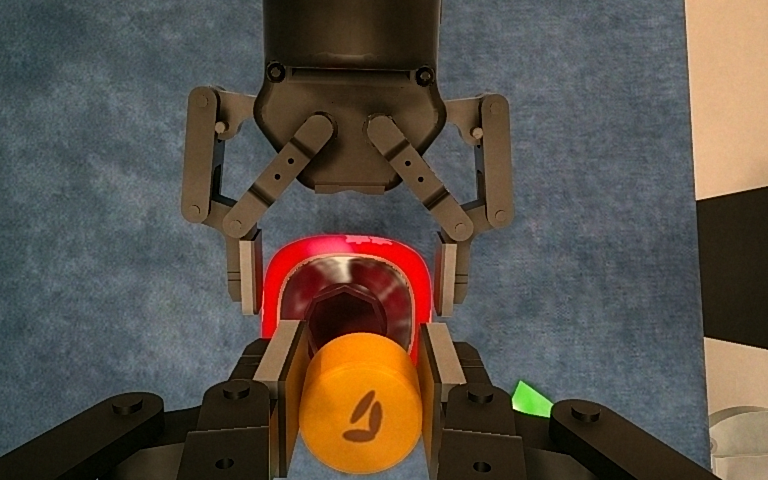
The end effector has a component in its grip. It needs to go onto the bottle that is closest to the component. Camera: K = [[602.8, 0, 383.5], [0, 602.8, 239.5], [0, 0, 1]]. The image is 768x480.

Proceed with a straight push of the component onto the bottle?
No. Swing the component's back end 16.9 degrees toward the top of the picture, pivoting on its leading end. Shift the component 5.2 mm to the left and 13.3 mm toward the top of the picture. Then slide it straight on.
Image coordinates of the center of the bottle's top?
(343, 330)
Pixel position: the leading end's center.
(361, 385)
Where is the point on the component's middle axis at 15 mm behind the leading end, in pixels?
(361, 415)
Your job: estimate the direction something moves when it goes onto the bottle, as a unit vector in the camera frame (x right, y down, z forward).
[-0.04, 0.05, 1.00]
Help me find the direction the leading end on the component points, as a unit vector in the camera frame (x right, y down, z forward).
[-0.03, -0.24, 0.97]
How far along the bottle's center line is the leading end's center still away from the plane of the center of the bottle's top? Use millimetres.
Hard to tell when looking along the axis: roughly 0 to 19 mm. A side view would help.
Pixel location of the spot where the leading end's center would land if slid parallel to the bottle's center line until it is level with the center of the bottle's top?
(361, 377)
